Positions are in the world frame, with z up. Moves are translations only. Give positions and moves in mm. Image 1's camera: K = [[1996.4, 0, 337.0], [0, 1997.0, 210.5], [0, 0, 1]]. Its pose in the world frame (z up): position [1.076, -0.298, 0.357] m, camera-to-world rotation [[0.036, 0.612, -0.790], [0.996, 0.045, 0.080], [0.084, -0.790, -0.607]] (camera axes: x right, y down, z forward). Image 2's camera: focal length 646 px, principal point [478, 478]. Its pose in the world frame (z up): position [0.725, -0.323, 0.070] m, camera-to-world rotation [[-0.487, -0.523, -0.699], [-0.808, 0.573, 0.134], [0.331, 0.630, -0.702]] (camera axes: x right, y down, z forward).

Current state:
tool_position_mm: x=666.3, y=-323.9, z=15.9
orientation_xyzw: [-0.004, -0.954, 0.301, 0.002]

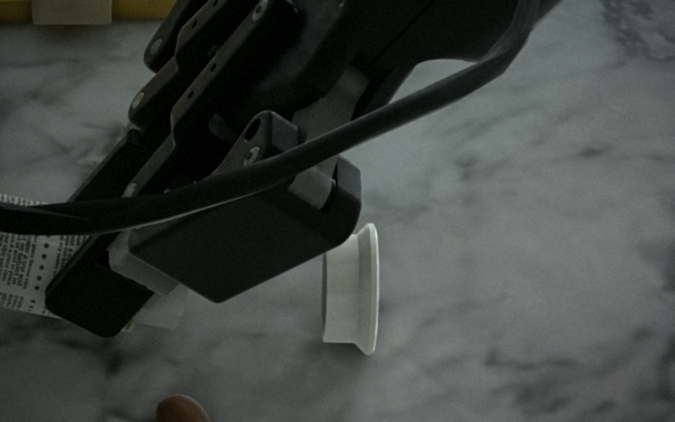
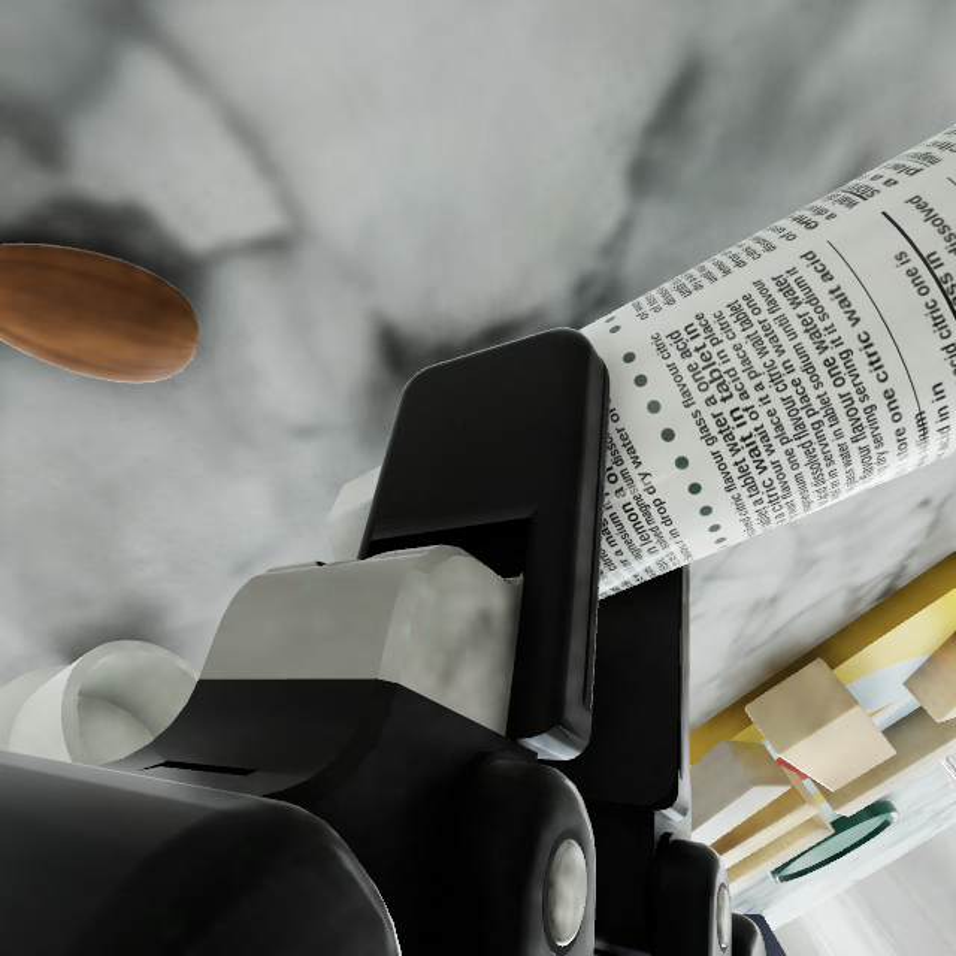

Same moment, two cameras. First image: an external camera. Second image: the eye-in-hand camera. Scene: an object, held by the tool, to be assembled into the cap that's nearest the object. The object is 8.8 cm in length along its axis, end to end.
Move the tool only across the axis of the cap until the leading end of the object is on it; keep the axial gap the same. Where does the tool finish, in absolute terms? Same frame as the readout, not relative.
x=667.5, y=-323.9, z=16.8
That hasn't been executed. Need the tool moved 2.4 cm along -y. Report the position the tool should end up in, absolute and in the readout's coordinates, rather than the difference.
x=666.3, y=-347.9, z=15.9
